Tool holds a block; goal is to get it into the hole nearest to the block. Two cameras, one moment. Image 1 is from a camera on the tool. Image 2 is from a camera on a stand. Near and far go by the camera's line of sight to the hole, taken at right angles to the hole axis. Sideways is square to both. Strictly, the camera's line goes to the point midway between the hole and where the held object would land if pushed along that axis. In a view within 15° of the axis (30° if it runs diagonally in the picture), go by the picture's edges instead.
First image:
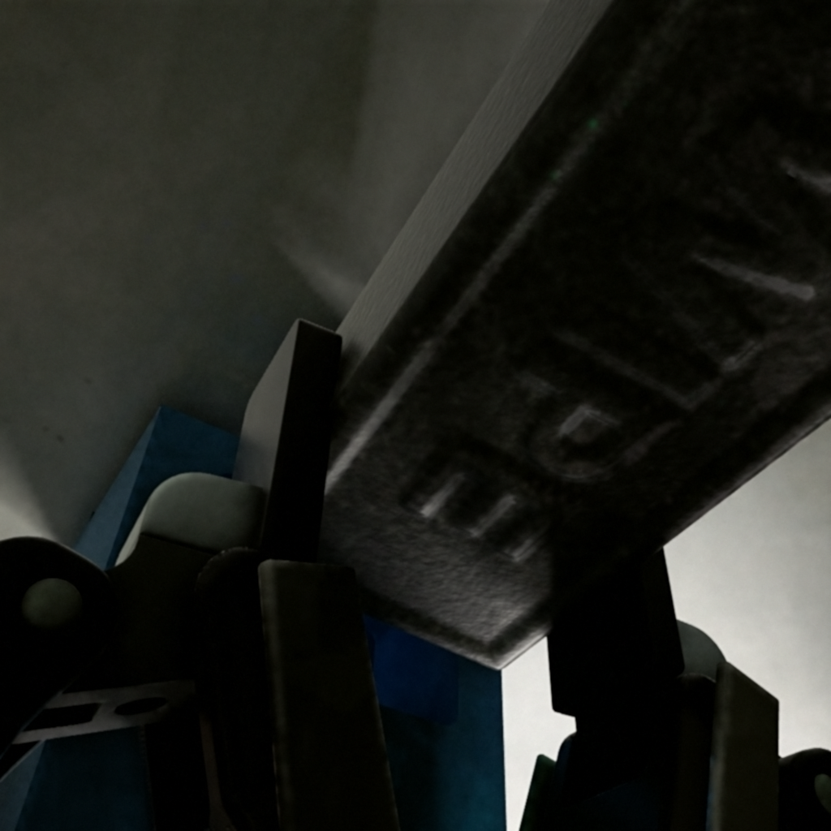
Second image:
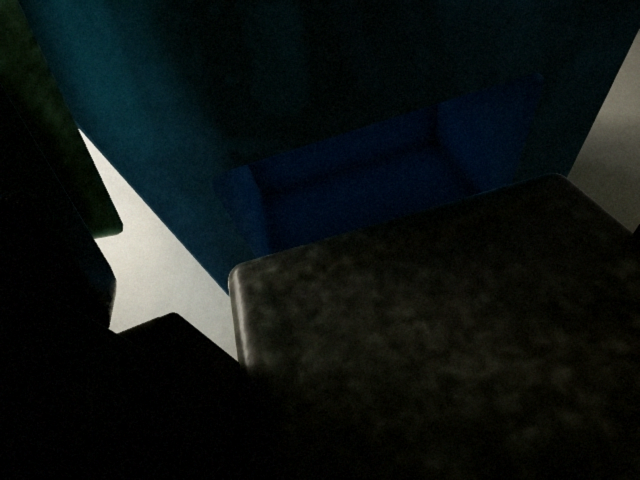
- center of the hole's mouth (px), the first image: (337, 597)
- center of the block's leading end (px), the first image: (383, 546)
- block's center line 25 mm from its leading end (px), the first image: (459, 464)
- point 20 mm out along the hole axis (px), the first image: (396, 543)
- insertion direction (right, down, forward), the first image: [-0.54, 0.57, 0.62]
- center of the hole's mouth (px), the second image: (382, 203)
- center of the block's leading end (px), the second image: (392, 271)
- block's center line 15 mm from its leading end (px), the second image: (434, 352)
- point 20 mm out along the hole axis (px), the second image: (428, 295)
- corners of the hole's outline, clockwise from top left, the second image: (205, 177), (548, 68), (499, 221), (276, 289)
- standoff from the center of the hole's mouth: 11.2 mm
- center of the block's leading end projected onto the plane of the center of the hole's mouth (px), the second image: (372, 226)
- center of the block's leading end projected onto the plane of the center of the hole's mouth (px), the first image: (351, 576)
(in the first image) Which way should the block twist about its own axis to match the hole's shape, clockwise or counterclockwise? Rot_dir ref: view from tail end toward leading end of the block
counterclockwise
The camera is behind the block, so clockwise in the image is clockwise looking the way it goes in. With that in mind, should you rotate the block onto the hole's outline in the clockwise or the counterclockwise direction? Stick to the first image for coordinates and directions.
Rotate it in the counterclockwise direction.
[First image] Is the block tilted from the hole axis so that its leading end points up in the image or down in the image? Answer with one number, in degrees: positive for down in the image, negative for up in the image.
4
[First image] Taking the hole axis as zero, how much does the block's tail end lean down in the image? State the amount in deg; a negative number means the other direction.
-4
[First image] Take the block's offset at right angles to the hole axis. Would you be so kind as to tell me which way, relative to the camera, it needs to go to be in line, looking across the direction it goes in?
Toward the camera
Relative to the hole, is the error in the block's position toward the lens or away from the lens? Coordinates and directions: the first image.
Away from the lens
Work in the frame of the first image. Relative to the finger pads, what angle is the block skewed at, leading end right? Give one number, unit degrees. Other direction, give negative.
-1
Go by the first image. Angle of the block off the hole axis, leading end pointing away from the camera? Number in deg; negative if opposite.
1
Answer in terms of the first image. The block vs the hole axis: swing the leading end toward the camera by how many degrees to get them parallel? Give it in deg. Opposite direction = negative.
1
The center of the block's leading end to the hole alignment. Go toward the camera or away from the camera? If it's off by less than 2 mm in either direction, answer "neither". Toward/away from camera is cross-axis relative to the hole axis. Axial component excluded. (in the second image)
toward
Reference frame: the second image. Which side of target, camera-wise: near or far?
Far.
